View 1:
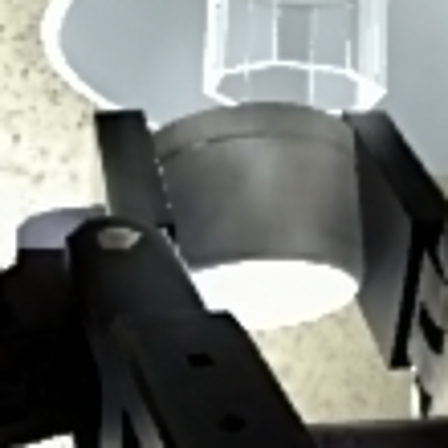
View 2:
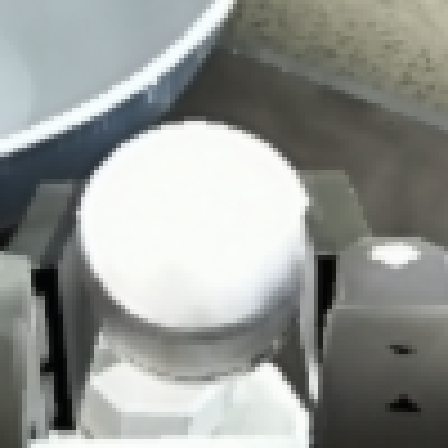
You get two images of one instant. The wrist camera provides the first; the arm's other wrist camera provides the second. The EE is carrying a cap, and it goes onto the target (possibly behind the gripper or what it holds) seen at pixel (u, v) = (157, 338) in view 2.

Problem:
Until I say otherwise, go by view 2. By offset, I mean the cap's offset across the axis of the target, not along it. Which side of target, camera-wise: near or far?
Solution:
Far.

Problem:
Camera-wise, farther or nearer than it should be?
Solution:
Farther

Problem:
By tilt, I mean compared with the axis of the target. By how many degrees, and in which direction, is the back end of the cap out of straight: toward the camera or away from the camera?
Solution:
14°, toward the camera

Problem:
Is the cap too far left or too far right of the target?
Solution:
right

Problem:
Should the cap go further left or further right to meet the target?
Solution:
left

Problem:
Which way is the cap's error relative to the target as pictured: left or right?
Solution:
Right

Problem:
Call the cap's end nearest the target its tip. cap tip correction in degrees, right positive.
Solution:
-5

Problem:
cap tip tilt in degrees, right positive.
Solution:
5

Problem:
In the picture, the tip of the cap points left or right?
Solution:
right
